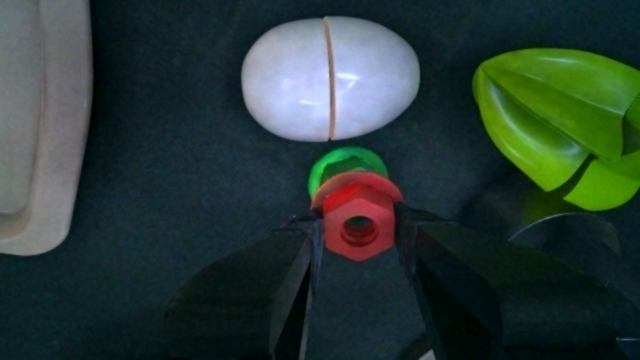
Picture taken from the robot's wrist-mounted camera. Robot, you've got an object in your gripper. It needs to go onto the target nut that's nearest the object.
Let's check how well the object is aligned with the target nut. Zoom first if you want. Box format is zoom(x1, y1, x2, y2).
zoom(300, 130, 430, 260)
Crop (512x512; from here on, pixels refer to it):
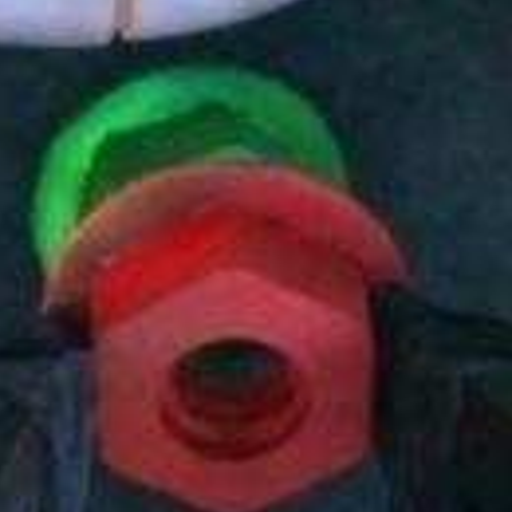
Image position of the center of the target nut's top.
(207, 268)
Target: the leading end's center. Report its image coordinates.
(225, 316)
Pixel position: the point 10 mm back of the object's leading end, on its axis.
(231, 379)
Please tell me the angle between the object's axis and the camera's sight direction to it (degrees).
34°
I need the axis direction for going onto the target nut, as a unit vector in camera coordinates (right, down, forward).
[-0.09, -0.47, 0.88]
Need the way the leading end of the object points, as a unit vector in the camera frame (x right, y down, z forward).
[0.02, -0.50, 0.87]
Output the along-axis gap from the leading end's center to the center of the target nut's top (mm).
12.0 mm
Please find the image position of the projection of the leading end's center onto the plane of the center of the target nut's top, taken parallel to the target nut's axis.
(205, 252)
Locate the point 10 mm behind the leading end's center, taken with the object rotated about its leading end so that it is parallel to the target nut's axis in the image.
(244, 376)
